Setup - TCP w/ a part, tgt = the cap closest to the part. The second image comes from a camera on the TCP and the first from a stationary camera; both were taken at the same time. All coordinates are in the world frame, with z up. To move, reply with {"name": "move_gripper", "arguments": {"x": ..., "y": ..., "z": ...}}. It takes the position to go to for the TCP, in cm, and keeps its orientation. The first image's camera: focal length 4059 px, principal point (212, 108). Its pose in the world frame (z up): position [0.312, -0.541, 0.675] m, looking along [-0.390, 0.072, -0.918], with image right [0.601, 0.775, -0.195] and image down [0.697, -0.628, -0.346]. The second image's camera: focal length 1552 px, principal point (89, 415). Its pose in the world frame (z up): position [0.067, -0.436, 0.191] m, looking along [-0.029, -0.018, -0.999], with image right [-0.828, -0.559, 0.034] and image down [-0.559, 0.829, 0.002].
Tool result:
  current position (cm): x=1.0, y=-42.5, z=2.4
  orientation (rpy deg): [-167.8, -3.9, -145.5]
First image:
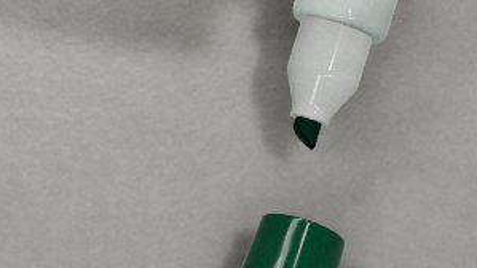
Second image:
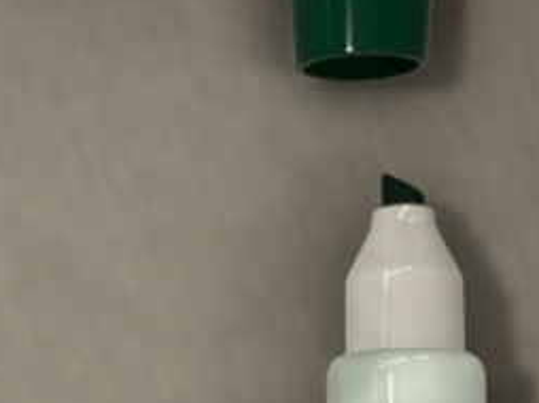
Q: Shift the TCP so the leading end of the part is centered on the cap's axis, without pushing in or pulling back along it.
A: {"name": "move_gripper", "arguments": {"x": 1.2, "y": -42.4, "z": 1.9}}

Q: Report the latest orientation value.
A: [-167.8, -3.9, -145.5]
